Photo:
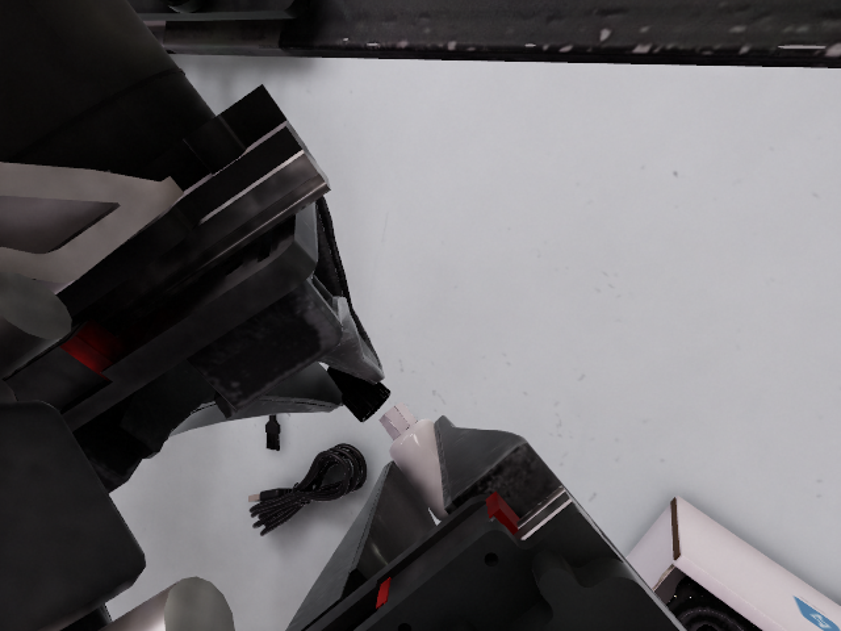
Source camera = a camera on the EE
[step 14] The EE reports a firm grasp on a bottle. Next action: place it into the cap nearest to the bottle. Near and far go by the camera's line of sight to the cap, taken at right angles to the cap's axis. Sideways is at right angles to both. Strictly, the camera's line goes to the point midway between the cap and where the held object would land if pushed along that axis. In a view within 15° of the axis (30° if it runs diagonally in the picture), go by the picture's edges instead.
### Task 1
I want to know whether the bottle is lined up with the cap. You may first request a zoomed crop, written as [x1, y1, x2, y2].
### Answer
[360, 350, 500, 490]
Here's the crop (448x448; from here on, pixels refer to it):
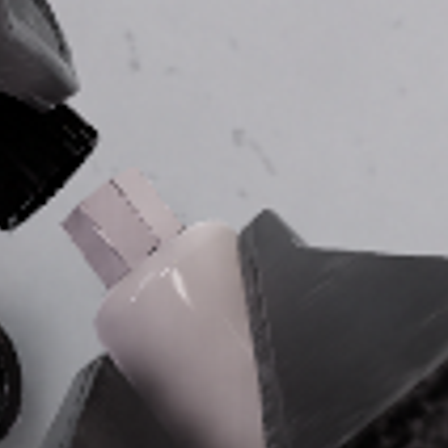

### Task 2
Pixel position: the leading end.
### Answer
(100, 198)

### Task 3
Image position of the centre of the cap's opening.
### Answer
(54, 184)

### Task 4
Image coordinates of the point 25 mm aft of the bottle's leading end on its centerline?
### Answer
(234, 370)

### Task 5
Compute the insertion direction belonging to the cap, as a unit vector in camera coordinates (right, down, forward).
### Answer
[-0.72, -0.66, 0.19]

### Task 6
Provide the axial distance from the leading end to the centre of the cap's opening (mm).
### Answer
5.1 mm

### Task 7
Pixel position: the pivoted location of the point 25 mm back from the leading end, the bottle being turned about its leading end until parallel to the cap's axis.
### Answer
(255, 350)

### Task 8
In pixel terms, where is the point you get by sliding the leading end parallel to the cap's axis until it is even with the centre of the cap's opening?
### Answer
(69, 168)

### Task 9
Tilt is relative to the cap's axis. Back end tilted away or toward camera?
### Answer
toward

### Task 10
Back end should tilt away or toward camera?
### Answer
away

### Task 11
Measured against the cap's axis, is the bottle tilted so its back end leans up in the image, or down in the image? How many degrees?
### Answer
down, 7.5 deg

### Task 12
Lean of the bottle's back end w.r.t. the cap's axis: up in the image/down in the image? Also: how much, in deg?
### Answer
down, 7.5 deg
